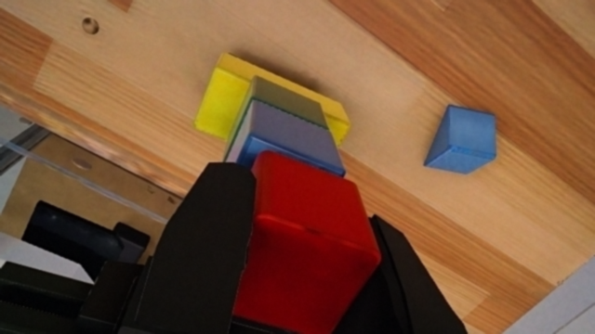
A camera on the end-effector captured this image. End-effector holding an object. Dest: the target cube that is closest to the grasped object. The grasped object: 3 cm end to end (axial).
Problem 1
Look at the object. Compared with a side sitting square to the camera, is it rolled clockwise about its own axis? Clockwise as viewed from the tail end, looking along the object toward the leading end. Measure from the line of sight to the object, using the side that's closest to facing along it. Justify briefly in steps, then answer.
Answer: Across its leading end, its midline runs from [241, 189] to [337, 223]
Square to the camera, that would run from [238, 210] to [343, 203]
So it's rolled about 27° clockwise
=> yes
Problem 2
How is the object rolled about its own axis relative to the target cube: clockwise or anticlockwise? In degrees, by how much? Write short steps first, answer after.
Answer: Across its leading end, its midline runs from [241, 189] to [337, 223]
Matched to the target cube, that would run from [241, 189] to [337, 224]
So it's rolled about 1° anticlockwise
=> anticlockwise, 1°
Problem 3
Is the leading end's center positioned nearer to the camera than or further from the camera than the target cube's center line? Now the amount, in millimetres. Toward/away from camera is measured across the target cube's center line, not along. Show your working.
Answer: Leading end at [290, 207], target cube at [278, 196]
Gap along the axis ≈ 0.4 mm
Pushed straight on, it lands at [290, 206]
Its miss has a component of 11.0 px further from the camera
Scale that way ≈ 3.06 px/mm
Offset = 11.0 / 3.06 = 3.6 mm
=> further, 3.6 mm
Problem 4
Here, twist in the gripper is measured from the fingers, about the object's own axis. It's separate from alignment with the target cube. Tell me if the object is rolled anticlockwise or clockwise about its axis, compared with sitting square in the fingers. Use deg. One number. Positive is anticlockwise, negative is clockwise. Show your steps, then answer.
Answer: Across its leading end, its midline runs from [241, 189] to [337, 223]
Square in the fingers, that would run from [241, 189] to [337, 224]
So it's rolled about 1° anticlockwise
=> 1
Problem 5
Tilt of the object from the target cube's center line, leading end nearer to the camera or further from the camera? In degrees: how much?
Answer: nearer, 1°
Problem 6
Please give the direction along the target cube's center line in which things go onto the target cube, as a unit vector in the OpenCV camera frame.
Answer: [-0.06, -0.45, 0.89]
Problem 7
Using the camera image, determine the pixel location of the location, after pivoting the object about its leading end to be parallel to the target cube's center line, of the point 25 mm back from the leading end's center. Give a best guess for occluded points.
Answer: [295, 266]
